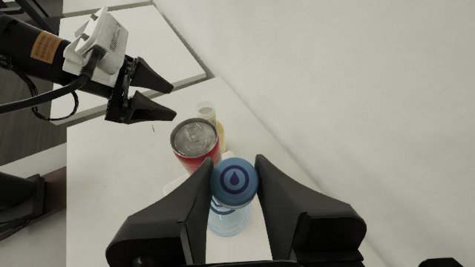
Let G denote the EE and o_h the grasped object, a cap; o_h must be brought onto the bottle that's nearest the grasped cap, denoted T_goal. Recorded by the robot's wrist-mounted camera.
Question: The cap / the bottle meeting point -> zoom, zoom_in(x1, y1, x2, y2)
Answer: zoom_in(180, 140, 280, 240)
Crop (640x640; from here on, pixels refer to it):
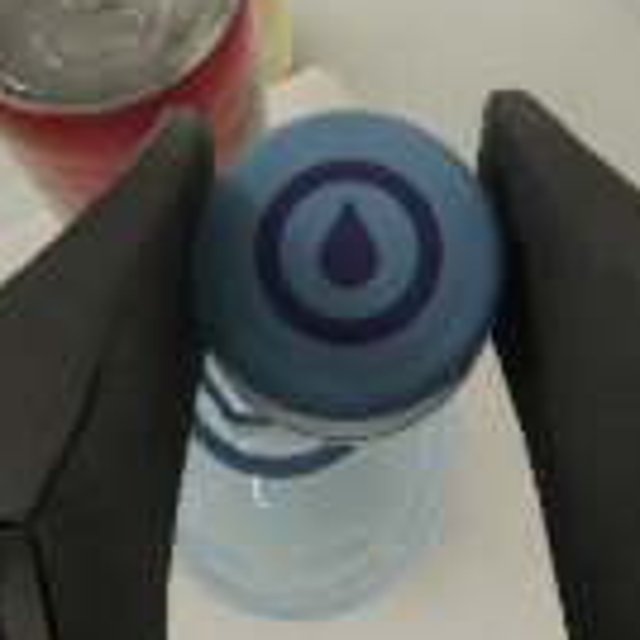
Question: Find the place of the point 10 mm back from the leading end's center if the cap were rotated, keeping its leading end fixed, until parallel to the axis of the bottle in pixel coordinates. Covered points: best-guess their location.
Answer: (347, 256)
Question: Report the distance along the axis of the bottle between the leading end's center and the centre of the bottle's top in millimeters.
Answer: Hard to tell from nearly end-on: roughly 25 to 40 mm. A side view would settle it.
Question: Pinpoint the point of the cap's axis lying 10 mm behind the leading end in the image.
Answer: (348, 257)
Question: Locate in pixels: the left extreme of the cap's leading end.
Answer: (201, 283)
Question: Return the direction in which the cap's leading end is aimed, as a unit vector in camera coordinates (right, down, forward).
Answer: [-0.03, 0.55, 0.83]
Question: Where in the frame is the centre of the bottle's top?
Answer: (278, 331)
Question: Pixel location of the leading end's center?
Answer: (347, 284)
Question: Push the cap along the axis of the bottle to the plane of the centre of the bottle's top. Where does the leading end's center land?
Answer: (345, 348)
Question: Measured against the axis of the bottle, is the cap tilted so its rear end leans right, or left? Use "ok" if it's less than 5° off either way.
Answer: ok
